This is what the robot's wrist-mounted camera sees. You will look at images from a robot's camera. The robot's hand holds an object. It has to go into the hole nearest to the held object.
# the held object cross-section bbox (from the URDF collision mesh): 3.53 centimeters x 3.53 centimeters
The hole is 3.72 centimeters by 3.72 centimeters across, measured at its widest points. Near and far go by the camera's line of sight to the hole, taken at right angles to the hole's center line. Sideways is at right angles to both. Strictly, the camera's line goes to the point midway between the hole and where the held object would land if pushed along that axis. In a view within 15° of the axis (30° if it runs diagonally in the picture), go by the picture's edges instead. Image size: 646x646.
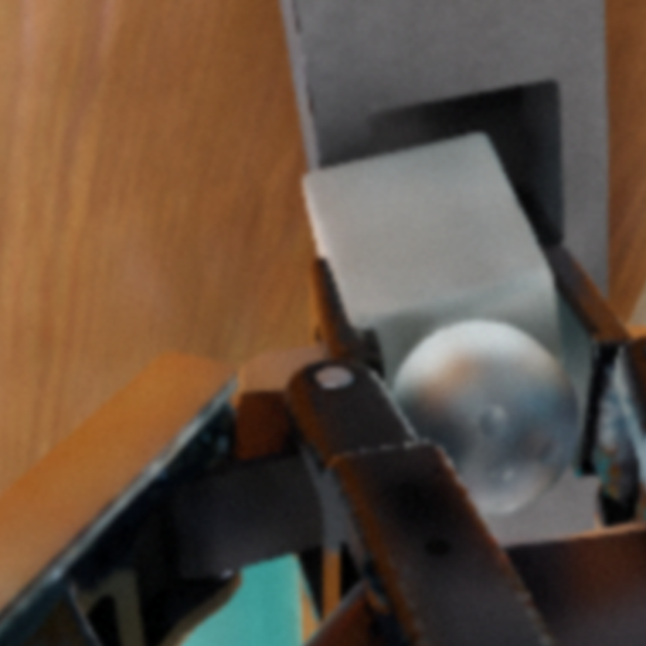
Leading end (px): (410, 237)
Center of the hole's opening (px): (471, 182)
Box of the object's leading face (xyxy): [299, 129, 512, 338]
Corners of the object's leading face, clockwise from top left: (299, 172), (484, 129), (512, 297), (338, 338)
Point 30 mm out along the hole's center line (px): (515, 267)
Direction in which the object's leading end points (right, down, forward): [0.01, -0.29, 0.96]
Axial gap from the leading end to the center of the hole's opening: 4.8 mm

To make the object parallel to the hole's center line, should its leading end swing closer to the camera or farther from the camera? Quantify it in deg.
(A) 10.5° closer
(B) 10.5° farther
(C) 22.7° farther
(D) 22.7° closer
A

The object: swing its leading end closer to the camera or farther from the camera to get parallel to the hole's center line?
Closer

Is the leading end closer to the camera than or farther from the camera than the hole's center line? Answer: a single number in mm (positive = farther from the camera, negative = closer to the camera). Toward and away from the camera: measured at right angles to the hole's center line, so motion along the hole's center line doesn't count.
2.2

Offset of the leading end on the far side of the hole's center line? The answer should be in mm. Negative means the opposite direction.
2.2
